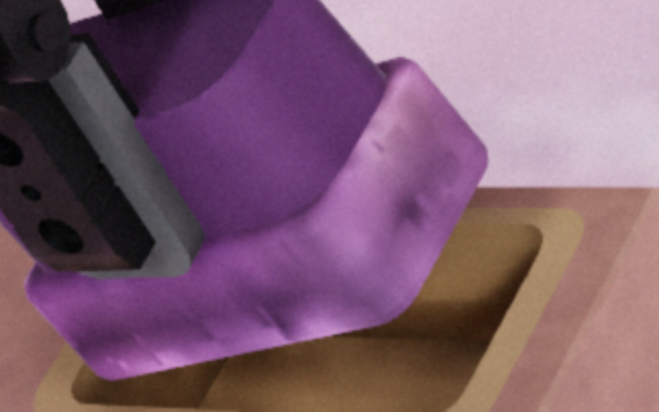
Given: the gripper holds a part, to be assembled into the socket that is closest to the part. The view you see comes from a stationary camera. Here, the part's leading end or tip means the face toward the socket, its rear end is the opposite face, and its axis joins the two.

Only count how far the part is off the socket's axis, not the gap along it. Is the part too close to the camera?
Yes.

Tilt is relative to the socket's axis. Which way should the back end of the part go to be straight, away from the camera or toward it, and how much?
Toward the camera, 10.2 degrees.

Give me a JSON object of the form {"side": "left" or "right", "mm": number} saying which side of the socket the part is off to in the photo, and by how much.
{"side": "right", "mm": 2.2}

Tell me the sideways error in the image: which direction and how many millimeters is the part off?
Right, 2.2 mm

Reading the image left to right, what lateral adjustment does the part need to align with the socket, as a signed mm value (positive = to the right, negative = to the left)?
-2.2 mm

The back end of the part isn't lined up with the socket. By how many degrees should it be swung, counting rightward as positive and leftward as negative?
+9.8°

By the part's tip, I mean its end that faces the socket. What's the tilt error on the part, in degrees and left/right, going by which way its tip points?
9.8° right
